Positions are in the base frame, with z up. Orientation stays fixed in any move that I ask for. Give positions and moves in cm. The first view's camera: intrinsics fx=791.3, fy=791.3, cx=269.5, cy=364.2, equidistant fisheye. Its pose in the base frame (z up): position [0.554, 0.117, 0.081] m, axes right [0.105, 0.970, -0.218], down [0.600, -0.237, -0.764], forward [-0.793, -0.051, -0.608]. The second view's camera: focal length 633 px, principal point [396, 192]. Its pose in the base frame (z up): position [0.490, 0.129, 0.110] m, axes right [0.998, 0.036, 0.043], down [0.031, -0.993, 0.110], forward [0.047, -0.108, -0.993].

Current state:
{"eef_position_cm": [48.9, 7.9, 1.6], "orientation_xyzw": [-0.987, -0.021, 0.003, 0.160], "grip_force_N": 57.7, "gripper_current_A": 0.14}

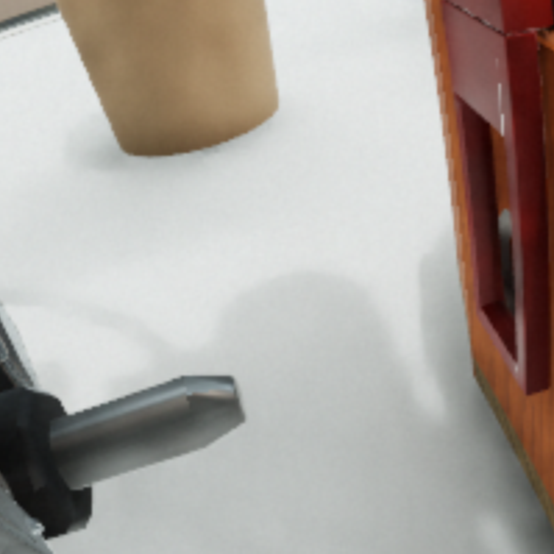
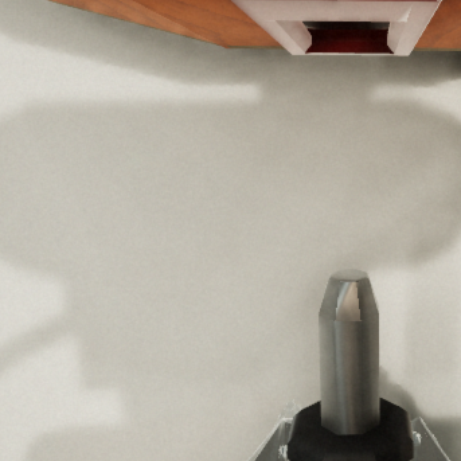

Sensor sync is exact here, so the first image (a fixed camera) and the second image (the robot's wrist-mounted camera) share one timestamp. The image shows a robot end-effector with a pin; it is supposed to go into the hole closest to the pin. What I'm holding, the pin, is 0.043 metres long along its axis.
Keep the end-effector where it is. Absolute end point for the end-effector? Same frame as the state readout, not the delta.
[48.9, 7.9, 1.6]
